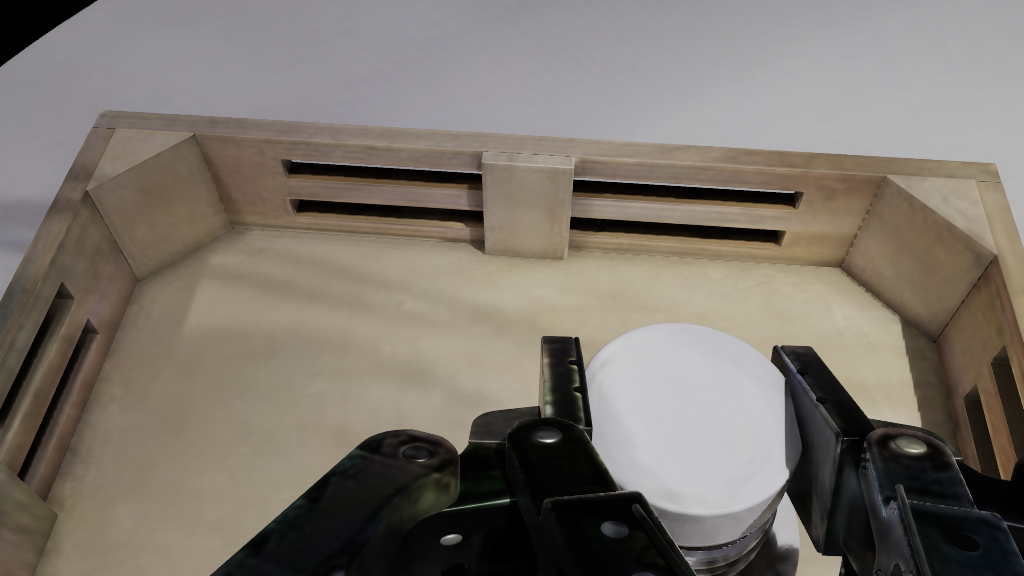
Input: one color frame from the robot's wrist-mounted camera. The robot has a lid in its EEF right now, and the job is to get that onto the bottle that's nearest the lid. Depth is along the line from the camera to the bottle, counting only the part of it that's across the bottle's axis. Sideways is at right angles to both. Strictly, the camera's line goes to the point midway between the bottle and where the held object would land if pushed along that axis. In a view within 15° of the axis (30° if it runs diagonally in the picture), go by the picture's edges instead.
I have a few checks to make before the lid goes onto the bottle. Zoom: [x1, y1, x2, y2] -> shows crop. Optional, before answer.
[490, 166, 900, 576]
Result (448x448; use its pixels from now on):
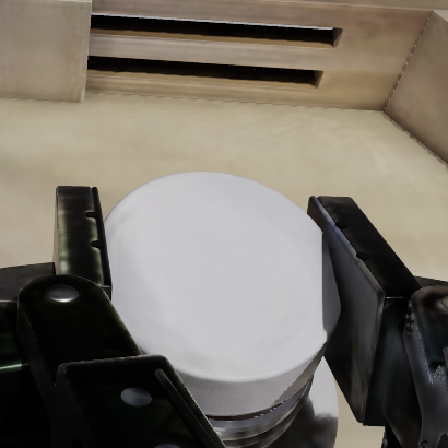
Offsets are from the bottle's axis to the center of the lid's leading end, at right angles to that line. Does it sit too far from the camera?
No.
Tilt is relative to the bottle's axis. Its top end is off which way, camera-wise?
Away from the camera.
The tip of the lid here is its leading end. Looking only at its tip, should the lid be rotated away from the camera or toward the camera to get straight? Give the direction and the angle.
Away from the camera, 4.9°
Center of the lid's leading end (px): (206,303)
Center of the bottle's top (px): (218,333)
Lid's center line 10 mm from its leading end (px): (216,271)
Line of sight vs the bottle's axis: 26.7 deg
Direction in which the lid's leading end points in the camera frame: [-0.02, 0.66, 0.75]
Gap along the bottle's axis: 12.1 mm
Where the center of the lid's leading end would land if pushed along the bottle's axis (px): (195,334)
